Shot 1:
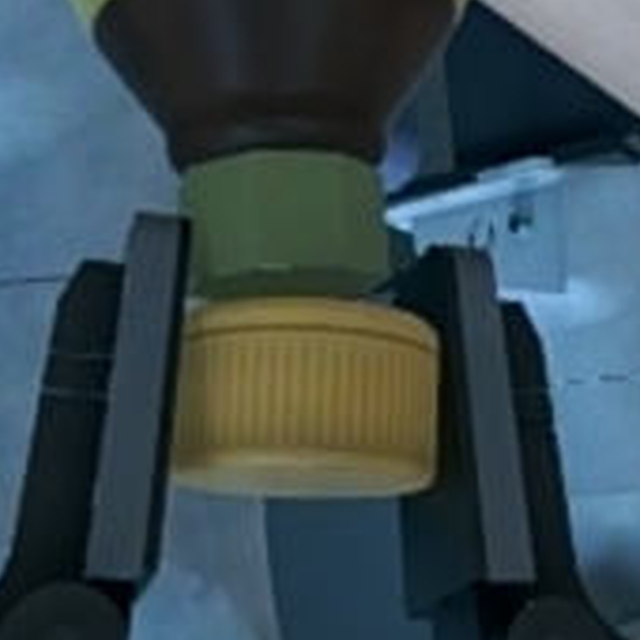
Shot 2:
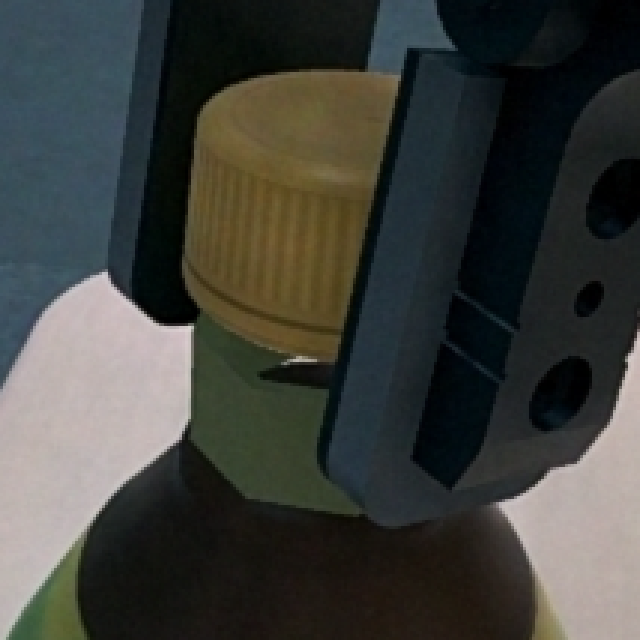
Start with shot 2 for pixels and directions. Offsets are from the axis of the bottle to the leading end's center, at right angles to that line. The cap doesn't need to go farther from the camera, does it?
Yes, it does.
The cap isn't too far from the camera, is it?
No, it isn't.
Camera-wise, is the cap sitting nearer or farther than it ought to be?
nearer
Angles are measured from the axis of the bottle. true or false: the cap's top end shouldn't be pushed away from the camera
true
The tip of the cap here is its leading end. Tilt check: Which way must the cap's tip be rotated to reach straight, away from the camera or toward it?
The tip must be rotated 7° away from the camera.
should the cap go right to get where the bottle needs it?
no
